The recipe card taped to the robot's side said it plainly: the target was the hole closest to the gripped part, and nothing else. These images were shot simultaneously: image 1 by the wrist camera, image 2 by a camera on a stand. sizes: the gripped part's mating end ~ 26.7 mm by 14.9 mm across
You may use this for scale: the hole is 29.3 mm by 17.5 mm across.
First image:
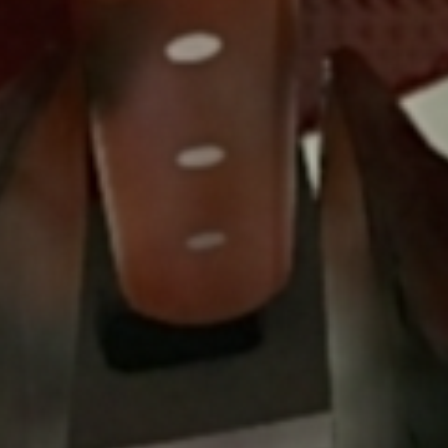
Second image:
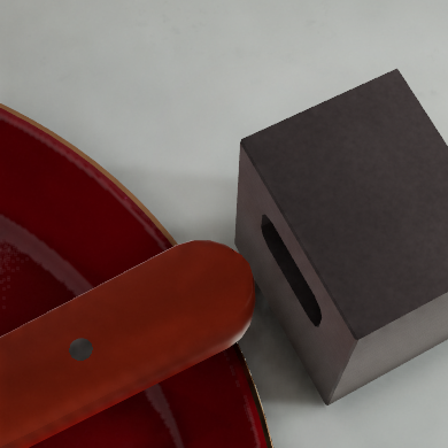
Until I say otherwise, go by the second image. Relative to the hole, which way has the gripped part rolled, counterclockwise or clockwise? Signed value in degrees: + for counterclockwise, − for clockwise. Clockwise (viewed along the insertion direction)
-2
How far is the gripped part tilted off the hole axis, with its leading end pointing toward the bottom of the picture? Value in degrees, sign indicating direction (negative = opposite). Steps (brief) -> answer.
Leading end at (247, 273)
50 mm back along its center line: (54, 371)
If it were straight, that would be at (53, 369)
The difference has a component of 2.1 px toward the bottom of the picture
At about 4.37 px/mm, that's 2.1 / 4.37 = 0.5 mm
Its back end leans asin(0.5 / 50) = 1° that way, so its leading end points toward the top of the picture
Answer: -1
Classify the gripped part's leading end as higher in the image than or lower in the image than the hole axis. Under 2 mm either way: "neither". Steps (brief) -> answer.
Leading end at (247, 273), hole at (290, 271)
Gap along the axis ≈ 8.8 mm
Pushed straight in, it lands at (279, 257)
Its miss has a component of 17.0 px toward the top of the picture
Scale that way ≈ 4.11 px/mm
Offset = 17.0 / 4.11 = 4.1 mm
Answer: Higher
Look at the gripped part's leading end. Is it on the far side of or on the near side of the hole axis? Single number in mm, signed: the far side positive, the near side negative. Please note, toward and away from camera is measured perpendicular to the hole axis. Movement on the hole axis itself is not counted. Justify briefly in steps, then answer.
The second image: leading end at (247, 273), hole at (290, 271)
The first image: leading end at (204, 278), hole at (179, 314)
Let g be the gap along the axis, d the offset away from the second image's camera, and s the offset downward in the second image
s ≈ -4.1 mm
In the second image it looks 9.5 mm out along the axis: 0.98 g + 0.21 d = 9.5
In the first image it looks 5.4 mm out along the axis: 0.26 g + 0.95 d + 0.19 s = 5.4
Solving: g = 8.8 mm, d = 4.1 mm
Answer: 4.1
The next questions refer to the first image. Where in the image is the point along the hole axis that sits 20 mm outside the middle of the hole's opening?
(175, 281)
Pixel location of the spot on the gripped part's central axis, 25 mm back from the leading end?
(201, 230)
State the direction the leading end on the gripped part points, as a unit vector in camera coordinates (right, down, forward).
[0.00, 0.49, 0.87]
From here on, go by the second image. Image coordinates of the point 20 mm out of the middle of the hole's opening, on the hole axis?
(216, 308)
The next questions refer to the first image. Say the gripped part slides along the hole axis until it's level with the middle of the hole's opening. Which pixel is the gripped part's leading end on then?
(205, 293)
